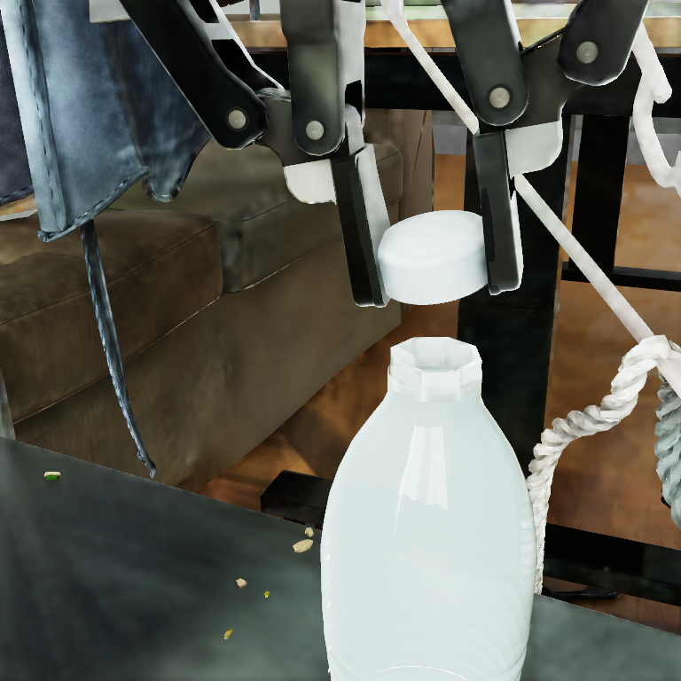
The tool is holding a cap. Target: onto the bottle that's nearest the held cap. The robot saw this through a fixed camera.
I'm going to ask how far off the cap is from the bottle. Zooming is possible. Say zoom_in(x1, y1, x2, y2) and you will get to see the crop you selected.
zoom_in(320, 190, 550, 420)
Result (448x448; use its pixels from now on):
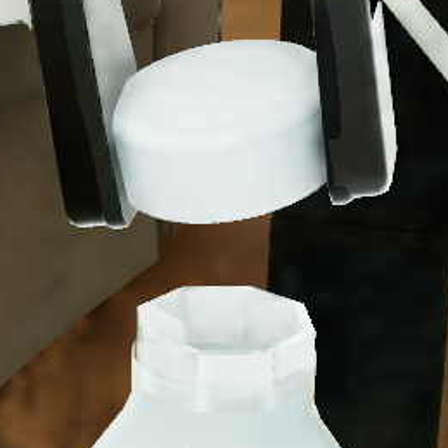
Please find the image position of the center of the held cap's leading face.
(231, 166)
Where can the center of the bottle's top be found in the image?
(224, 318)
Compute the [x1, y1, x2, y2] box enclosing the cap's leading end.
[121, 113, 345, 224]
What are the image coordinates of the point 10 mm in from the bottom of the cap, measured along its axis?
(219, 98)
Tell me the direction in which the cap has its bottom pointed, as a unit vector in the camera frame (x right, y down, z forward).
[0.22, 0.83, 0.51]
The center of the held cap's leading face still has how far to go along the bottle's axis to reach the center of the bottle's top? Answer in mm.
21.2 mm
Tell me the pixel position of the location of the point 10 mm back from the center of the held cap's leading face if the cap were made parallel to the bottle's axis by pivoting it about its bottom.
(234, 92)
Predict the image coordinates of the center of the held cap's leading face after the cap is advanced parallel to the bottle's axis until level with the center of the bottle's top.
(227, 313)
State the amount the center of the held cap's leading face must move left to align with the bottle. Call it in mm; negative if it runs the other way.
0.4
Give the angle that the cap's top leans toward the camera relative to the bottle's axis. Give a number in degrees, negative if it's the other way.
10.1
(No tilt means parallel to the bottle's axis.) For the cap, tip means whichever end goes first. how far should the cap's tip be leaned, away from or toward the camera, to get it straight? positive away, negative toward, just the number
-10.1°
